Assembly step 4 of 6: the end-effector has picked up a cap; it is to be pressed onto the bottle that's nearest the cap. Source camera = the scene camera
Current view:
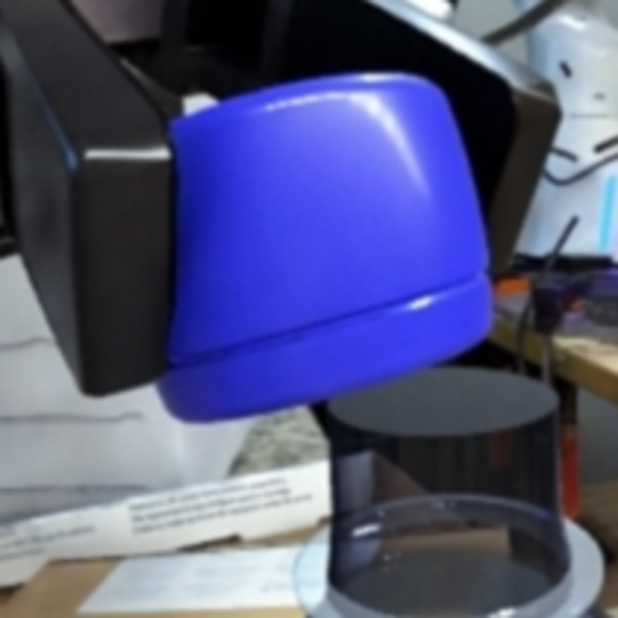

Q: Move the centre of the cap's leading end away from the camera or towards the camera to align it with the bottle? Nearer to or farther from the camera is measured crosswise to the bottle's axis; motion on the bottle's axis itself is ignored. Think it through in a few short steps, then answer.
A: Lower end at (330, 367), bottle at (443, 395)
Gap along the axis ≈ 5.3 mm
Pushed straight on, it lands at (333, 426)
Its miss has a component of 25.4 px towards the camera
Scale that way ≈ 3.34 px/mm
Offset = 25.4 / 3.34 = 7.6 mm
Final answer: away

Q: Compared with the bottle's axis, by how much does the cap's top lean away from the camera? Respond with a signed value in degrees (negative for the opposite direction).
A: +5

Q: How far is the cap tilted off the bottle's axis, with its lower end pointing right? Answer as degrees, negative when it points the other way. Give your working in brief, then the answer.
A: Lower end at (330, 367)
20 mm back along its center line: (276, 140)
If it were straight, that would be at (323, 130)
The difference has a component of 48.9 px left
At about 12.01 px/mm, that's 48.9 / 12.01 = 4.1 mm
Its top leans asin(4.1 / 20) = 12° that way, so its lower end points right
Final answer: +12

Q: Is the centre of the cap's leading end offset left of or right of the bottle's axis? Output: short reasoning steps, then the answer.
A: Lower end at (330, 367), bottle at (443, 395)
Gap along the axis ≈ 5.3 mm
Pushed straight on, it lands at (333, 426)
Its miss has a component of 110.6 px left
Scale that way ≈ 10.74 px/mm
Offset = 110.6 / 10.74 = 10.3 mm
Final answer: left
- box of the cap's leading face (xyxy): [168, 322, 495, 427]
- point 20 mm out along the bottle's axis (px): (442, 188)
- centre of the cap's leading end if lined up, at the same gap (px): (442, 342)
